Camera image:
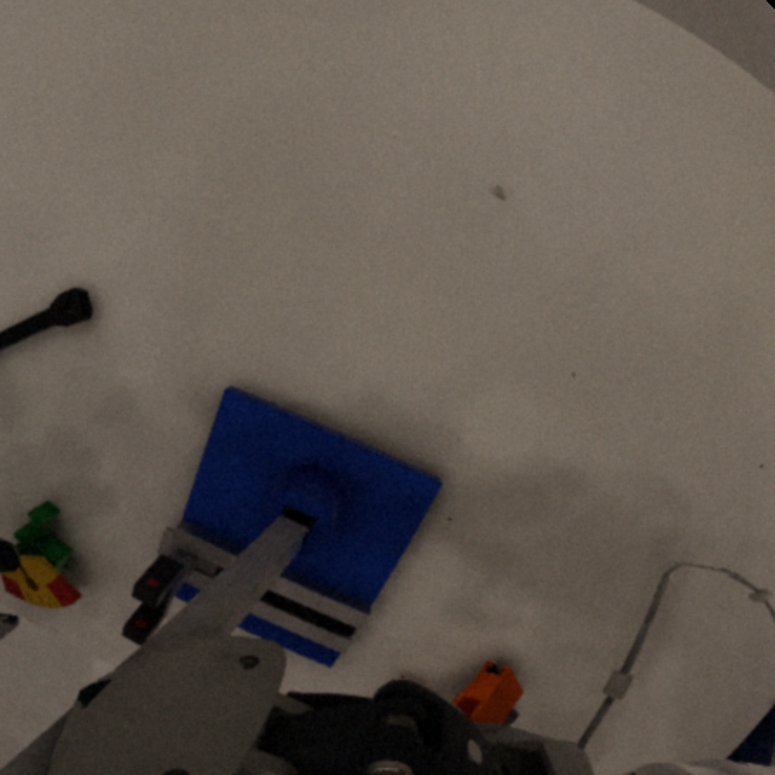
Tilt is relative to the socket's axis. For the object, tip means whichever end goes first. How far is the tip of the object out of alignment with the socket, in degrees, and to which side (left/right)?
9.1 degrees, right
